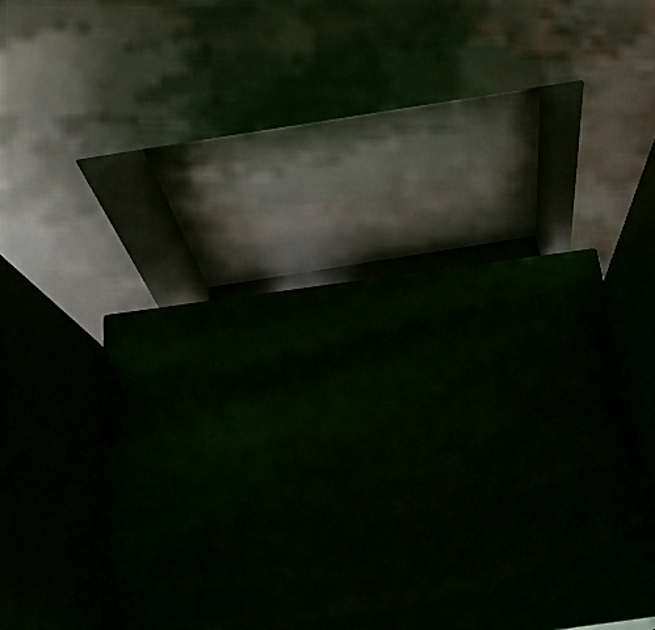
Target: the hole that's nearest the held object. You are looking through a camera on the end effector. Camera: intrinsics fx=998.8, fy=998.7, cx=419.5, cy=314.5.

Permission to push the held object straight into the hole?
No. Swing the held object's rear end 8° nearer to the camera, pivoting on its leading end. Then guide it straight in.

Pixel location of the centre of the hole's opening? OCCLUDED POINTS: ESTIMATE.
(363, 269)

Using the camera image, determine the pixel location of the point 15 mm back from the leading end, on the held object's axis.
(392, 533)

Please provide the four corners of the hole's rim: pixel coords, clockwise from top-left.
(74, 159), (584, 79), (562, 344), (211, 400)

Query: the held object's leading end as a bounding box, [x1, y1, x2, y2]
[101, 246, 597, 454]

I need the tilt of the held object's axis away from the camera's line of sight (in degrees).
69°

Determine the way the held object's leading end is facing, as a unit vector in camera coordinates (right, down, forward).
[-0.12, -0.91, 0.40]

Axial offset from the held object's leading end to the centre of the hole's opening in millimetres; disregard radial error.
12 mm

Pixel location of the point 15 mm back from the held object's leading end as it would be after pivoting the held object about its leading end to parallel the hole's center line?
(394, 526)

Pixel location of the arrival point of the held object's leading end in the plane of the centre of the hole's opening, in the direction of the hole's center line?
(361, 268)

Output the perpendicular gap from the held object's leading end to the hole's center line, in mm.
0 mm
